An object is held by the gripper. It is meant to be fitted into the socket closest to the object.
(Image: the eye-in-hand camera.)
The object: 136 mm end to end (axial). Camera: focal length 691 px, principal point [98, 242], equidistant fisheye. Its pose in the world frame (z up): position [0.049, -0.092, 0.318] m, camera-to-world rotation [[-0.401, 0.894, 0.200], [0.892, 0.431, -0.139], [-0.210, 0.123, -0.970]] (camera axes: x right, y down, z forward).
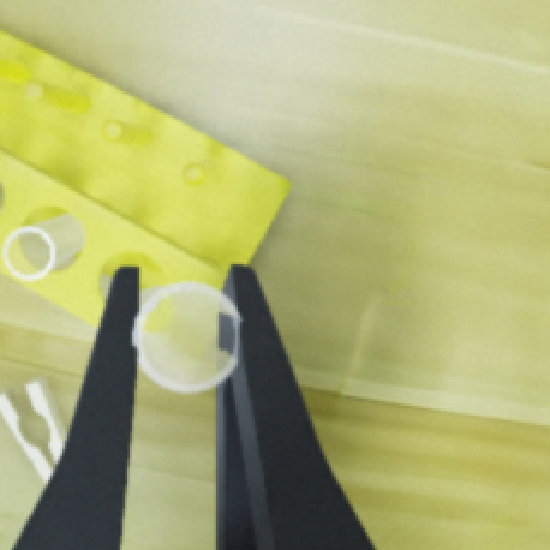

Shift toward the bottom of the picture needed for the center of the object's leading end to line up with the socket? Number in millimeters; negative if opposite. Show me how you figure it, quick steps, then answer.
Leading end at [151, 309], socket at [131, 285]
Gap along the axis ≈ 8.4 mm
Pushed straight in, it lands at [155, 304]
Its miss has a component of 18.0 px toward the bottom of the picture
Scale that way ≈ 2.89 px/mm
Offset = 18.0 / 2.89 = 6.2 mm
Answer: -6.2

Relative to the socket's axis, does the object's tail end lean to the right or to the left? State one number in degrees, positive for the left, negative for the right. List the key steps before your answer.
Leading end at [151, 309]
50 mm back along its center line: [158, 314]
If it were straight, that would be at [125, 351]
The difference has a component of 32.2 px to the right
At about 3.86 px/mm, that's 32.2 / 3.86 = 8.3 mm
Its tail end leans asin(8.3 / 50) = 10° that way, so its leading end points to the left
Answer: -10

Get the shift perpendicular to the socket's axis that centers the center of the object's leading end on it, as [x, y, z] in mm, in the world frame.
[-2.3, -10.0, 0.0]

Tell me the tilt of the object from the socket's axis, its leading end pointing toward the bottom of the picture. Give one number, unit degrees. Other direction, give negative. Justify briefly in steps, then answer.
Leading end at [151, 309]
50 mm back along its center line: [158, 314]
If it were straight, that would be at [125, 351]
The difference has a component of 36.7 px toward the top of the picture
At about 3.77 px/mm, that's 36.7 / 3.77 = 9.7 mm
Its tail end leans asin(9.7 / 50) = 11° that way, so its leading end points toward the bottom of the picture
Answer: 11

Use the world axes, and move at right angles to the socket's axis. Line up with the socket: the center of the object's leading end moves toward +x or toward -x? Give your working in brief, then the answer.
Move to the right ≈ -8.2 mm, along [-0.41, 0.91, 0.00]
Move toward the bottom of the picture ≈ -6.2 mm, along [0.91, 0.41, 0.00]
x: -8.2 × -0.41 + -6.2 × 0.91 = -2.3 mm
Answer: -x

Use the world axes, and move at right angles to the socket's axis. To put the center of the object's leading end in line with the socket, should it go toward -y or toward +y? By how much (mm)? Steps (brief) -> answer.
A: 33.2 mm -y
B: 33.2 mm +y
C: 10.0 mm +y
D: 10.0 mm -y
Move to the right ≈ -8.2 mm, along [-0.41, 0.91, 0.00]
Move toward the bottom of the picture ≈ -6.2 mm, along [0.91, 0.41, 0.00]
y: -8.2 × 0.91 + -6.2 × 0.41 = -10.0 mm
Answer: D

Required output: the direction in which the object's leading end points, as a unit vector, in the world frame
[0.25, -0.07, -0.97]

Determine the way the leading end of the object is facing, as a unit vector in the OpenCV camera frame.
[0.04, 0.07, 1.00]

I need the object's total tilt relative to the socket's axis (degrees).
15°

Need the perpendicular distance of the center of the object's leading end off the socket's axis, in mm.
10.3 mm
